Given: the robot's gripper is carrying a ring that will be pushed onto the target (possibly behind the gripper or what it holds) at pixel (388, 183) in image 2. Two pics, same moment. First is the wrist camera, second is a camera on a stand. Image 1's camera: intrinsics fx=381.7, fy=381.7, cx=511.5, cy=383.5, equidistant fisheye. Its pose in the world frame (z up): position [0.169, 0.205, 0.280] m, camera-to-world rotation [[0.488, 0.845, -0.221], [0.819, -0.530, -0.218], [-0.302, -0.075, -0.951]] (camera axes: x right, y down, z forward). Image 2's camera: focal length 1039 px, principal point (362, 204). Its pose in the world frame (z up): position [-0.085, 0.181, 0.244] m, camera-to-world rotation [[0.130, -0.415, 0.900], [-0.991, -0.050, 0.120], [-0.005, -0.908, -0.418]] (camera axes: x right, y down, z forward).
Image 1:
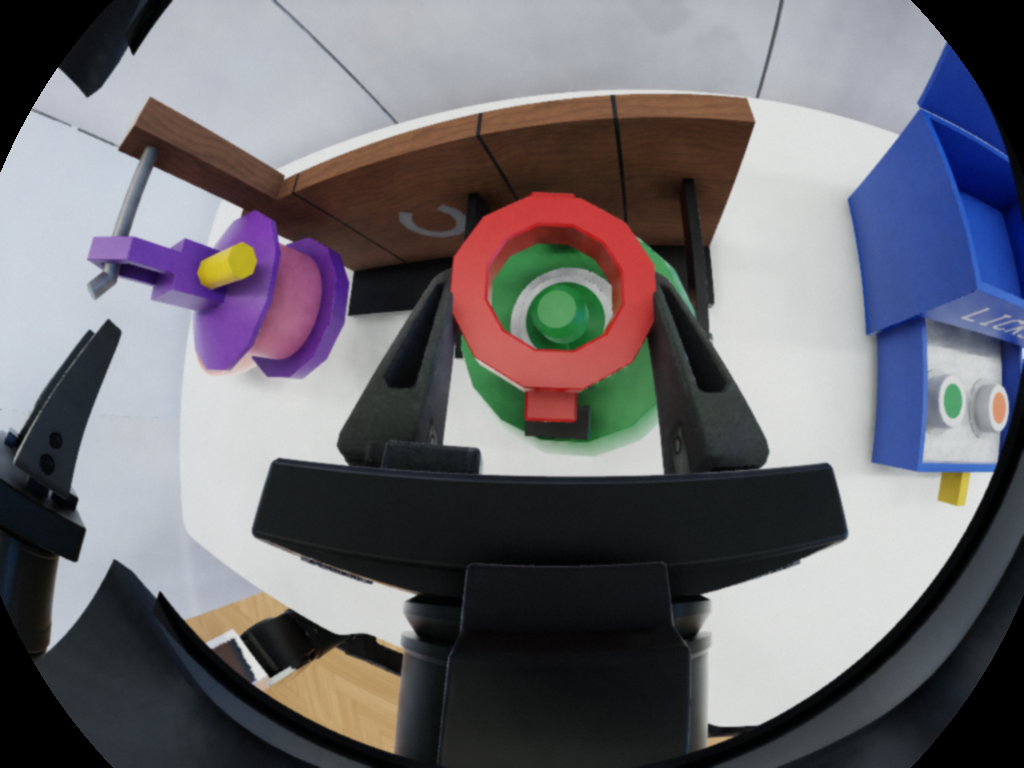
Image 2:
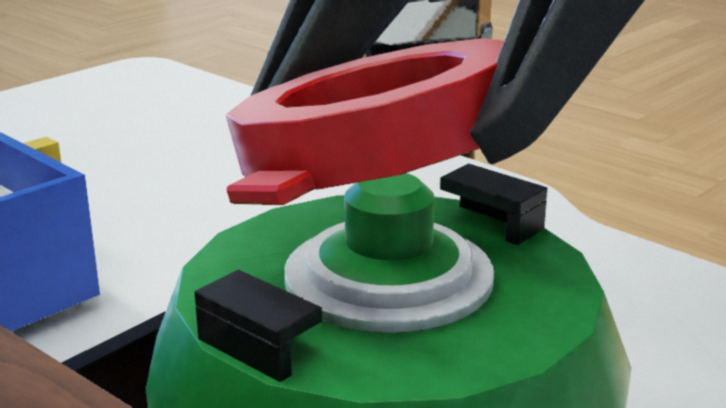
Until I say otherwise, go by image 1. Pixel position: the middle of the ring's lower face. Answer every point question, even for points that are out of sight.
(552, 298)

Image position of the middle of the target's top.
(556, 308)

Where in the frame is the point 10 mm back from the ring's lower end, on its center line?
(554, 288)

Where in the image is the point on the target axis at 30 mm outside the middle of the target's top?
(536, 280)

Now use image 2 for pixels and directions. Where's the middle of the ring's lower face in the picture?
(385, 139)

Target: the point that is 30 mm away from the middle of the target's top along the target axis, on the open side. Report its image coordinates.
(389, 51)

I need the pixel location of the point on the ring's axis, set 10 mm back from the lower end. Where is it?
(374, 95)

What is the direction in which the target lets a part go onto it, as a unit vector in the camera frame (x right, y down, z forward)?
[0.00, 0.91, 0.42]

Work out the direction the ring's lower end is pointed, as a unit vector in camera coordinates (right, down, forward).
[0.23, 0.93, 0.27]

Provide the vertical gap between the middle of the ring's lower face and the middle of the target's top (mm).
10.3 mm

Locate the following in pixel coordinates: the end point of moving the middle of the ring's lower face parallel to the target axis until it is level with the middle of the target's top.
(385, 183)

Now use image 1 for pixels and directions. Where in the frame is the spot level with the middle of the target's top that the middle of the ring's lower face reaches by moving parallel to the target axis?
(558, 306)

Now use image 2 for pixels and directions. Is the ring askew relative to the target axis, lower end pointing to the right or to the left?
right

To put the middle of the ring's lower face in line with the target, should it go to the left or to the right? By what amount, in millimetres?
right, 0.8 mm

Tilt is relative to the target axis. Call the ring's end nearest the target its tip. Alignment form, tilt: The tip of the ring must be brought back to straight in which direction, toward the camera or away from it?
The tip must be brought back 8° away from the camera.

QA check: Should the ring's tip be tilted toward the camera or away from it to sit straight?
The tip should be tilted 8° away from the camera.
